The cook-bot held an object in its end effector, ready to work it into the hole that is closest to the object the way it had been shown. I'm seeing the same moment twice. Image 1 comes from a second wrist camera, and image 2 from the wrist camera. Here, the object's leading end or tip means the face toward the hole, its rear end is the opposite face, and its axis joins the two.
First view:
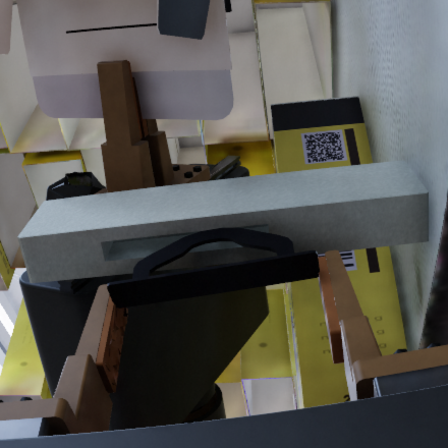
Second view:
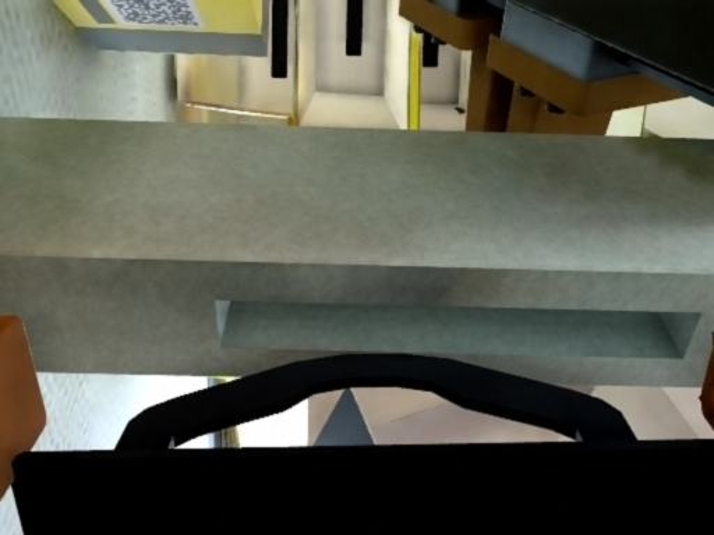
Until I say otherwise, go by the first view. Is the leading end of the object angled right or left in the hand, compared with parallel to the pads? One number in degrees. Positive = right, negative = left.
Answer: 0
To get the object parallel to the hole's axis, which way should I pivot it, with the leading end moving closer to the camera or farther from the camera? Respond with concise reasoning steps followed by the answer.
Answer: If it were straight, the object would be seen about 24° from end-on
It's seen about 37° from end-on
Its rear end leans 37 - 24 = 13° farther from the camera, so its leading end points closer to the camera
Final answer: farther
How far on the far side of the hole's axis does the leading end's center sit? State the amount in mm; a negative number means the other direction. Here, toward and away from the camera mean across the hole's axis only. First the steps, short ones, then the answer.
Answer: The first view: leading end at (212, 231), hole at (184, 243)
The second view: leading end at (371, 359), hole at (456, 330)
Let g be the gap along the axis, d the offset away from the first view's camera, and s the offset to the right in the first view
s ≈ 8.4 mm
In the first view it looks -5.5 mm out along the axis: 0.43 g + 0.9 d - 0.04 s = -5.5
In the second view it looks 1.7 mm out along the axis: 0.66 g - 0.65 d - 0.38 s = 1.7
Solving: g = 1.2 mm, d = -6.3 mm
Final answer: -6.3
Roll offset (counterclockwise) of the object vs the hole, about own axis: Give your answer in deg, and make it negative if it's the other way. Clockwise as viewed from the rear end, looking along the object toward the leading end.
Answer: 3
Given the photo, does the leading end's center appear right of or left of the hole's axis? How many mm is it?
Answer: 8.4 mm right
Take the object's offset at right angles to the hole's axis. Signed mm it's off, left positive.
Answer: -8.4 mm
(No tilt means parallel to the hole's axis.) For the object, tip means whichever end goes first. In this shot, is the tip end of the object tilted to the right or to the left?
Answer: It's tilted to the left.
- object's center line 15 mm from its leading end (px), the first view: (212, 260)
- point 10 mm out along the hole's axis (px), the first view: (182, 256)
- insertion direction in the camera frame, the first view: [0.00, -0.41, 0.91]
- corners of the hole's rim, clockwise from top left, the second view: (214, 300), (702, 312), (683, 358), (219, 347)
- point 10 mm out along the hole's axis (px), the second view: (467, 392)
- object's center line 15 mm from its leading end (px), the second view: (374, 434)
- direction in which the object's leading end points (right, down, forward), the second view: [0.00, -0.38, 0.92]
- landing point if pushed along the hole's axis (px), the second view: (371, 352)
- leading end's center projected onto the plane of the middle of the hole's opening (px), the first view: (212, 229)
